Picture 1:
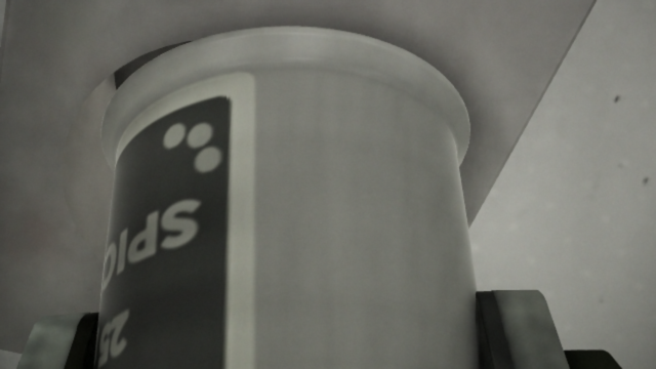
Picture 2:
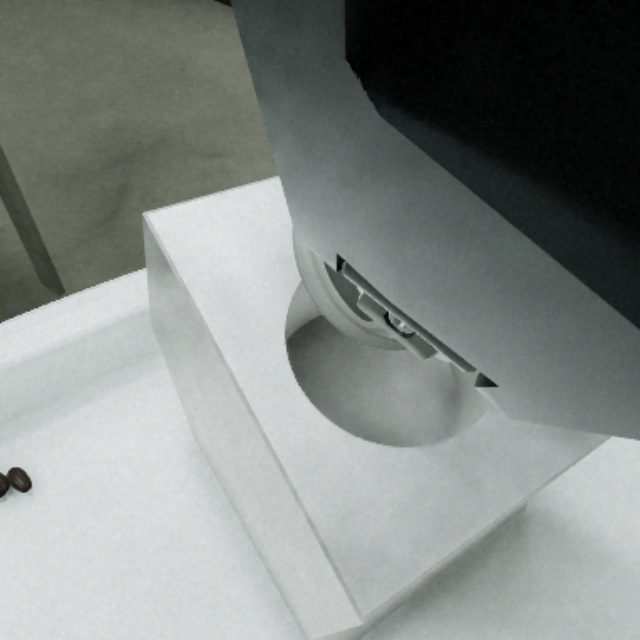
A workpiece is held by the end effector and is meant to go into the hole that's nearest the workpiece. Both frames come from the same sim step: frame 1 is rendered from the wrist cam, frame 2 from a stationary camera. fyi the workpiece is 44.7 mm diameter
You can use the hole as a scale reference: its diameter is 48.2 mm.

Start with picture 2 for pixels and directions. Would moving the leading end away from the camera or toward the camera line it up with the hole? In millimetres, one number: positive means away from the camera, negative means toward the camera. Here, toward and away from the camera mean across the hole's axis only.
-12.1

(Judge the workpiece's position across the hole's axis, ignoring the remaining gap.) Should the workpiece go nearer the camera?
Yes
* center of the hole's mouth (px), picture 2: [404, 334]
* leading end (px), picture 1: [287, 138]

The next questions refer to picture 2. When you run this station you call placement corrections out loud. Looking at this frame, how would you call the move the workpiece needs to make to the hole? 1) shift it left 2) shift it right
2

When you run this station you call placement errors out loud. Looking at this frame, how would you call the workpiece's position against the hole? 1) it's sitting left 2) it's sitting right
1
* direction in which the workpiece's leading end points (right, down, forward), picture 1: [-0.04, -0.86, 0.51]
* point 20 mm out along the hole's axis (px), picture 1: [220, 284]
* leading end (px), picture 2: [389, 245]
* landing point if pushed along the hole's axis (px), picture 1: [288, 103]
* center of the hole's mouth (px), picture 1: [231, 193]

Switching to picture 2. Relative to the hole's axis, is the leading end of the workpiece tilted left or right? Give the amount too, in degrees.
left, 25°
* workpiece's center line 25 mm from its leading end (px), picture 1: [291, 329]
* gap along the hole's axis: 9.3 mm
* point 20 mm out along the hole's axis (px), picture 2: [431, 292]

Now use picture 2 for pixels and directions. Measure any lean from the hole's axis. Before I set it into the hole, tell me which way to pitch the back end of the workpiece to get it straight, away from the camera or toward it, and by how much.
Away from the camera by 6°

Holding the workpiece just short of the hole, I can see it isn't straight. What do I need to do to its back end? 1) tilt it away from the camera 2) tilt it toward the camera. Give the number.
1
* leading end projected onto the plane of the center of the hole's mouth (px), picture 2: [379, 266]
